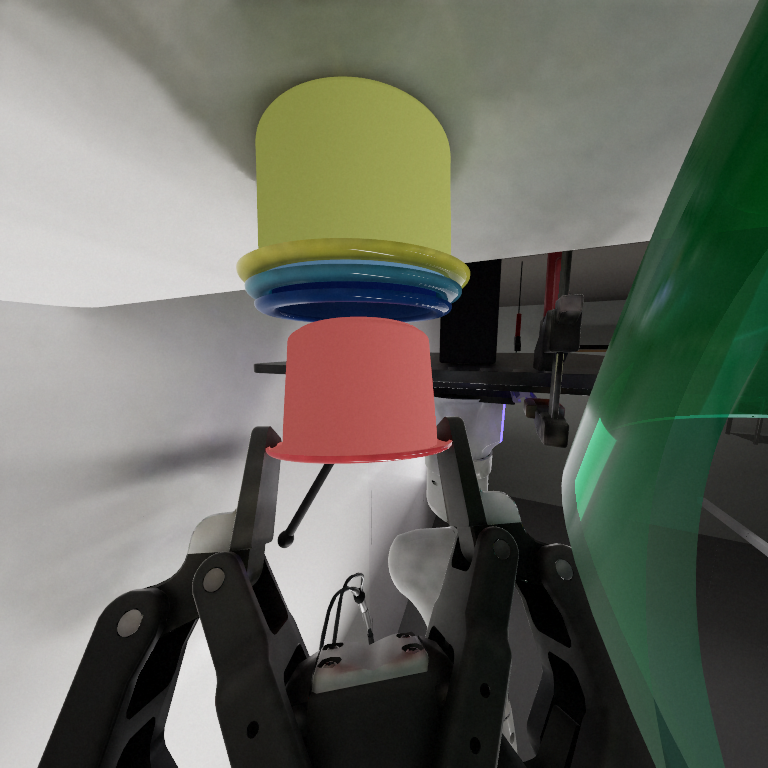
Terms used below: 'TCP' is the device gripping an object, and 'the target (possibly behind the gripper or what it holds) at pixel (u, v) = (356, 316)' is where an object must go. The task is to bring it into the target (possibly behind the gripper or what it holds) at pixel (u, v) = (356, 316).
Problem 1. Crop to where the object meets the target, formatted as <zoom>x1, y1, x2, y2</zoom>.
<zoom>200, 230, 480, 510</zoom>
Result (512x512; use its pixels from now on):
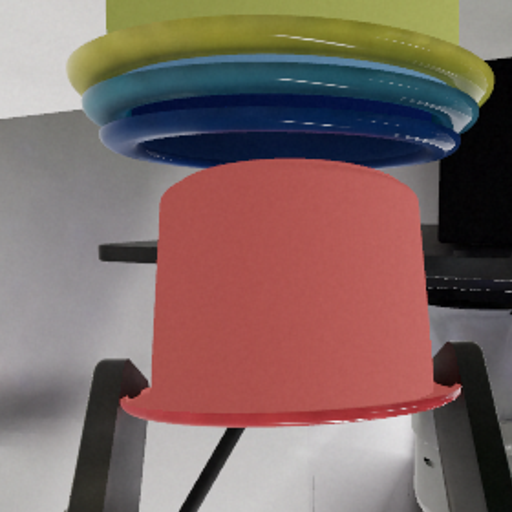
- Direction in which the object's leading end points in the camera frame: [-0.03, -0.99, 0.11]

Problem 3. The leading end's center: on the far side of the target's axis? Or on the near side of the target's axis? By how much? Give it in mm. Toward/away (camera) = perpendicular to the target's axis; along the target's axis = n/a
Hard to tell from this view: somewhere between 6.0 mm to the near side and 8.0 mm to the far side. A closer look or another angle would help.
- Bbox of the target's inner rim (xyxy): [135, 133, 430, 171]
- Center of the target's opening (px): (287, 157)
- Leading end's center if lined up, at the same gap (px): (287, 199)

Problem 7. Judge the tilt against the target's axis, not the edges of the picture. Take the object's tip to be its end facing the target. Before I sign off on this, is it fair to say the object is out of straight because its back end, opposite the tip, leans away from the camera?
No
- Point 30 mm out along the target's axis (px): (289, 291)
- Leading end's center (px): (292, 199)
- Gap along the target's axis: 9.1 mm
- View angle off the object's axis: 73.9°
